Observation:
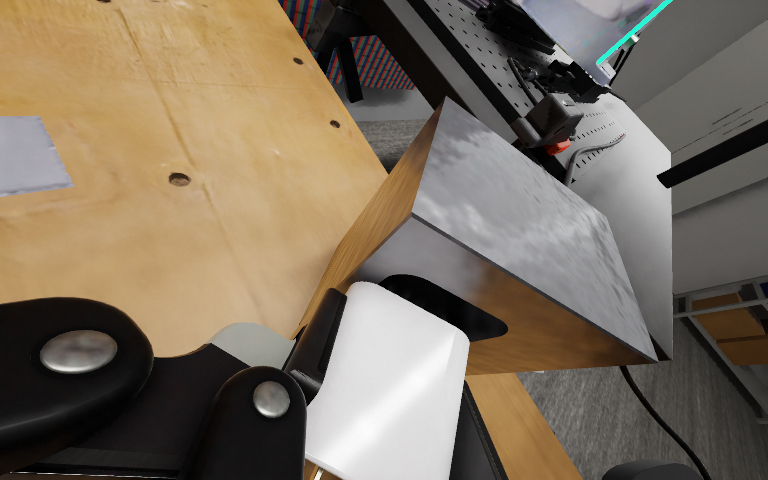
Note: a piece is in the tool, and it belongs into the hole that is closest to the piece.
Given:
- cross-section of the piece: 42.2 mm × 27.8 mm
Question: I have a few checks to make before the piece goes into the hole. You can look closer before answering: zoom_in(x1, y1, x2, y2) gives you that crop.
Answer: zoom_in(250, 150, 580, 480)
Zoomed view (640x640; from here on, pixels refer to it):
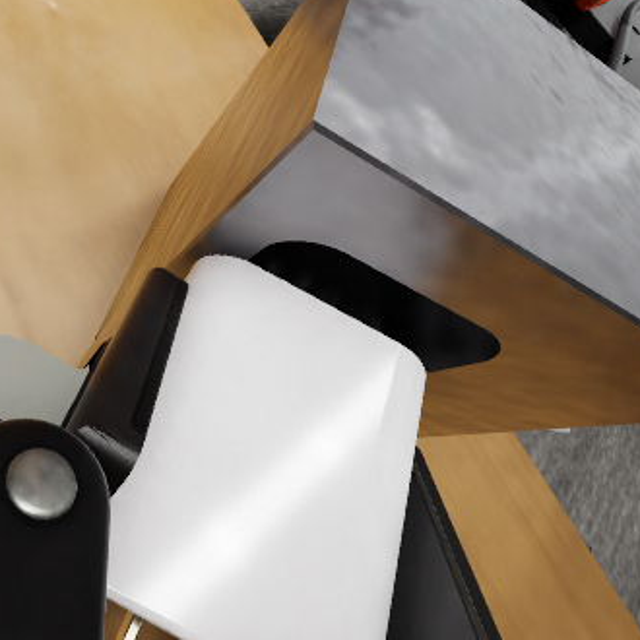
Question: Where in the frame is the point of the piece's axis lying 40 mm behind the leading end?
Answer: (190, 620)
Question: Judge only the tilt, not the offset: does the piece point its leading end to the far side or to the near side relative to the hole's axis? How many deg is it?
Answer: far side, 6.6°
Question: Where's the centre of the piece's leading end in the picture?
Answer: (295, 334)
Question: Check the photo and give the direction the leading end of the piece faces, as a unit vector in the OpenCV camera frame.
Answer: [0.36, -0.65, 0.66]
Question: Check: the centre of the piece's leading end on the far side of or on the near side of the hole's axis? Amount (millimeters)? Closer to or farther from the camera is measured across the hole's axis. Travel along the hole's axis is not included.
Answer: far side, 4.2 mm
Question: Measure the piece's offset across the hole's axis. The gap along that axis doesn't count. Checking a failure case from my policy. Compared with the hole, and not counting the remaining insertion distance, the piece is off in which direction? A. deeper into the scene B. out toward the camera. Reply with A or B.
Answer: A
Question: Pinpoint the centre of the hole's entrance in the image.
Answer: (358, 316)
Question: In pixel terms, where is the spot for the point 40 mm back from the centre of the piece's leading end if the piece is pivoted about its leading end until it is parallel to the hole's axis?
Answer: (223, 634)
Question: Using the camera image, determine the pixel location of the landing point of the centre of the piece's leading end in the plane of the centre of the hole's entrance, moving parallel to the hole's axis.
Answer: (300, 312)
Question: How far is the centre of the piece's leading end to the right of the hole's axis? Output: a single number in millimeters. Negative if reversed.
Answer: -9.9
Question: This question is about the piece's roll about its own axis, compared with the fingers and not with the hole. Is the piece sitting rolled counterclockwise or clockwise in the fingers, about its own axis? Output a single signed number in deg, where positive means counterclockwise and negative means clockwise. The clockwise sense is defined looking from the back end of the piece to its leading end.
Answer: 12.3
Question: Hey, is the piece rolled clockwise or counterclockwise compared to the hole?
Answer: counterclockwise
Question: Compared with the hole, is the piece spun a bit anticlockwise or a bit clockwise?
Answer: anticlockwise
